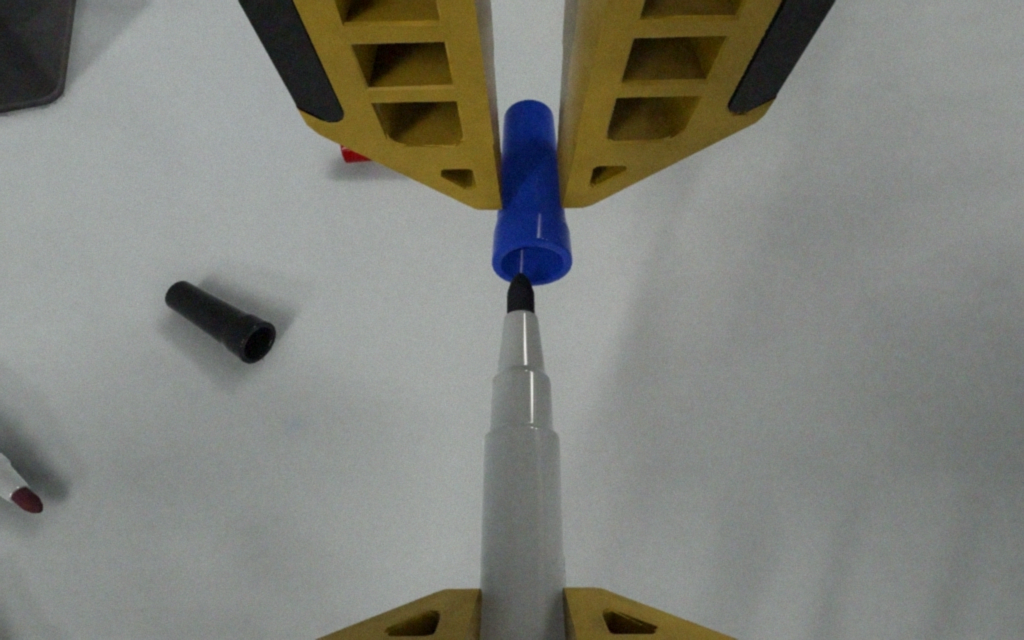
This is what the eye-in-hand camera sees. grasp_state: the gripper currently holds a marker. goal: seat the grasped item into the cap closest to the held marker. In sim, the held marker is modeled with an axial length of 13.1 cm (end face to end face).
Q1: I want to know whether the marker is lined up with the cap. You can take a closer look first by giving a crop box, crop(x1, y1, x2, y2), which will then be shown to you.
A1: crop(390, 170, 640, 420)
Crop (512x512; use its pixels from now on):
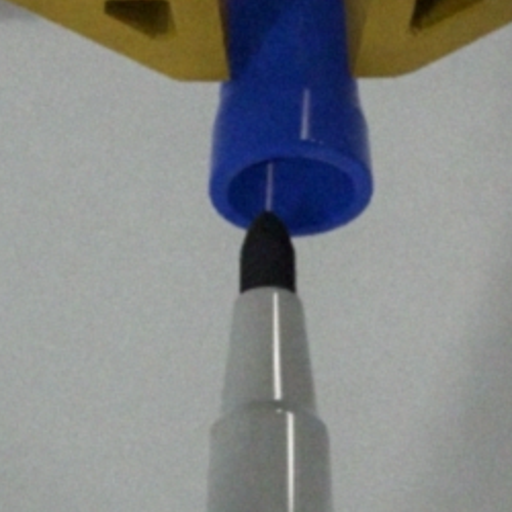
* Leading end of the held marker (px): x=267, y=213
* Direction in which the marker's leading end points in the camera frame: [0.00, -0.87, 0.49]
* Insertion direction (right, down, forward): [-0.01, -0.87, 0.49]
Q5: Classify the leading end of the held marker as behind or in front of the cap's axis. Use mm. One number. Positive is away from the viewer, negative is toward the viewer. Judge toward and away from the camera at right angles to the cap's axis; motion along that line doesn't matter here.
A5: -0.3
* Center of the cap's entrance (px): x=291, y=195
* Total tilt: 0°
